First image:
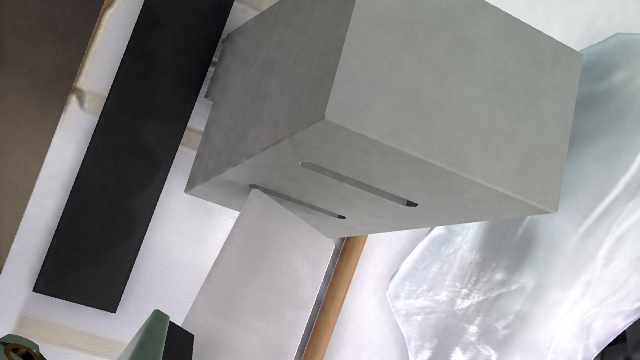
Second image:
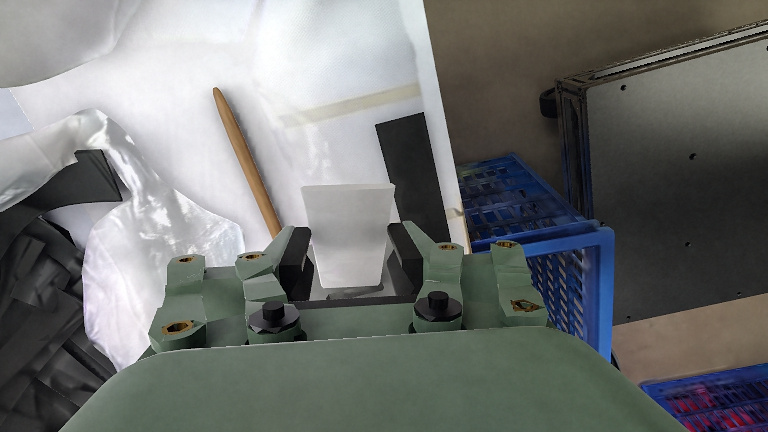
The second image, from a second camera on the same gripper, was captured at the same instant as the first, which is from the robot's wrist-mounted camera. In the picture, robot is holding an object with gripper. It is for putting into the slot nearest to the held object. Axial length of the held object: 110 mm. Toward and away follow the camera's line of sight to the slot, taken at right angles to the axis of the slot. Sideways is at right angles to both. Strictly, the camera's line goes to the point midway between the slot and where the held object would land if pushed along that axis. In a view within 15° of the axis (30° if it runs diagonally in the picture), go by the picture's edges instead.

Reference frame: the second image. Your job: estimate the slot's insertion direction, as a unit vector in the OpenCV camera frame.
[0.25, 0.75, 0.62]
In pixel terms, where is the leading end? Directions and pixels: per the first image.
(294, 218)
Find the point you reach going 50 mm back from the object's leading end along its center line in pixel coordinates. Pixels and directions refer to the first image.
(240, 341)
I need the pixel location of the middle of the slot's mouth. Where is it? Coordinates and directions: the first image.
(298, 202)
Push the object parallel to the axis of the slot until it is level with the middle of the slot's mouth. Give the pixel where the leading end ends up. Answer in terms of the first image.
(298, 203)
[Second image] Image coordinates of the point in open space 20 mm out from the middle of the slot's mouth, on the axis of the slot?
(345, 270)
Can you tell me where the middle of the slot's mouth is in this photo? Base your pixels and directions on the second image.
(355, 292)
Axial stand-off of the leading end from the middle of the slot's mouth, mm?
5.2 mm
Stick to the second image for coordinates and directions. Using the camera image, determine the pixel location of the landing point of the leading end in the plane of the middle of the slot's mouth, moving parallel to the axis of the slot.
(353, 289)
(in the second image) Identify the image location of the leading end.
(350, 284)
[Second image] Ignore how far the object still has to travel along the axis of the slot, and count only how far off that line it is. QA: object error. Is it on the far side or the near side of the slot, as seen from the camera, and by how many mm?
Far side, 2.7 mm
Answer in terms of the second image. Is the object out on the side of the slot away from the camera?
Yes
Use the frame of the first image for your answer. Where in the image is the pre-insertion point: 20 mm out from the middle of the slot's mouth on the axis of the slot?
(282, 258)
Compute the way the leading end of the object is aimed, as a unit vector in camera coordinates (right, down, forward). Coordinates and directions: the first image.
[0.29, -0.68, 0.67]
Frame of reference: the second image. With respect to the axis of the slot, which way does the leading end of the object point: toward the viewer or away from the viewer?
away
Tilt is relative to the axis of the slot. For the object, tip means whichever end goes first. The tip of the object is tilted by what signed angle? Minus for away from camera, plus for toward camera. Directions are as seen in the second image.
-27°
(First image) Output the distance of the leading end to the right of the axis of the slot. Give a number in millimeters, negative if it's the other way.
+0.3
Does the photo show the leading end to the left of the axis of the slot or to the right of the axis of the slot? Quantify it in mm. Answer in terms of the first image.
right, 0.3 mm
